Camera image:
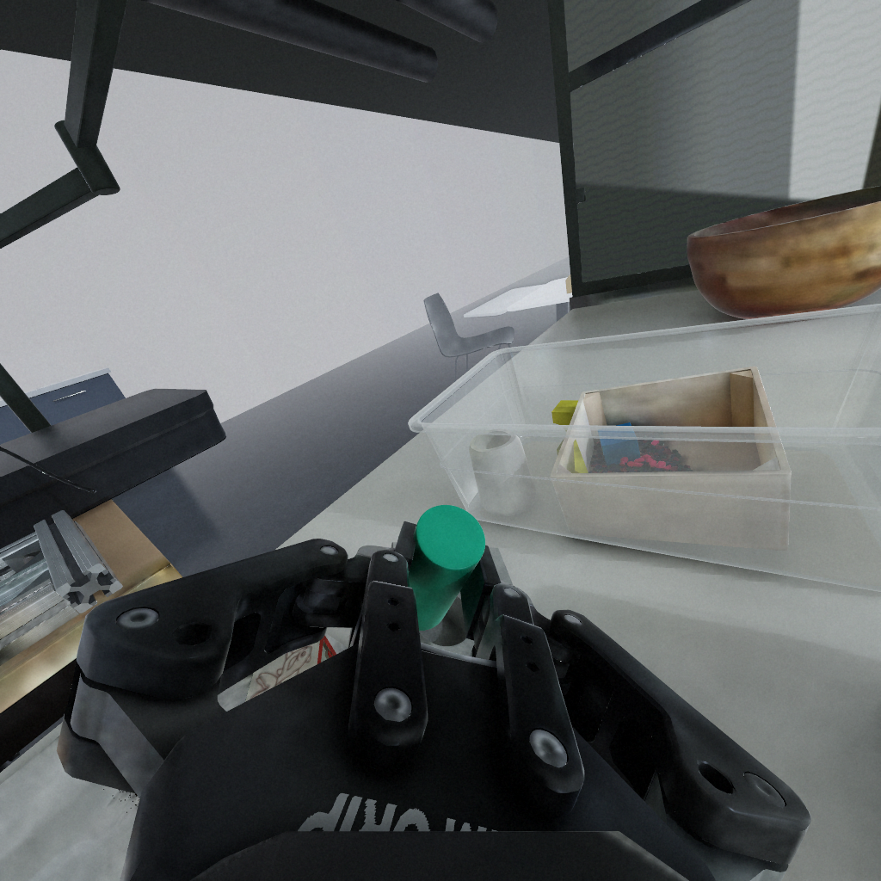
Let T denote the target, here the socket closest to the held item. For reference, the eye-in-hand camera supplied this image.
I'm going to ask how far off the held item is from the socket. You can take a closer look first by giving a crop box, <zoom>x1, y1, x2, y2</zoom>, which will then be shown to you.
<zoom>250, 460, 540, 750</zoom>
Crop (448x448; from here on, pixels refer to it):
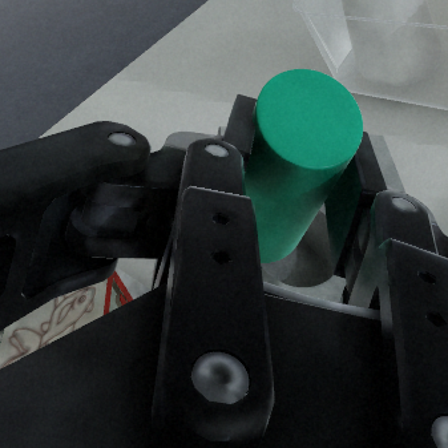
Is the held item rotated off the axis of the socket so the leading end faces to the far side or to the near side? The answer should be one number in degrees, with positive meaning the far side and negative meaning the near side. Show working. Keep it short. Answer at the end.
If it were straight, the held item would be seen about 40° from end-on
It's seen about 25° from end-on
Its tail end leans 40 - 25 = 15° to the near side, so its leading end points to the far side
So: 15
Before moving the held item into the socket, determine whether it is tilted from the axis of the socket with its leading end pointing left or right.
left
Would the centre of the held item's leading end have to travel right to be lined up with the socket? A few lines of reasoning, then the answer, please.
Leading end at [261, 216], socket at [296, 240]
Gap along the axis ≈ 7.4 mm
Pushed straight in, it lands at [257, 231]
Its miss has a component of 40.3 px left
Scale that way ≈ 3.05 px/mm
Offset = 40.3 / 3.05 = 13.2 mm
So: yes
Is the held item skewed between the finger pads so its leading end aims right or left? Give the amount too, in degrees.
left, 1°
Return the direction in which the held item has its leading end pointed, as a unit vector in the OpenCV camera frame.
[-0.25, 0.71, 0.66]
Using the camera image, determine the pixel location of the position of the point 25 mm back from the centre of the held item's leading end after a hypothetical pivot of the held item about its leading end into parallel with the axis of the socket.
[277, 160]
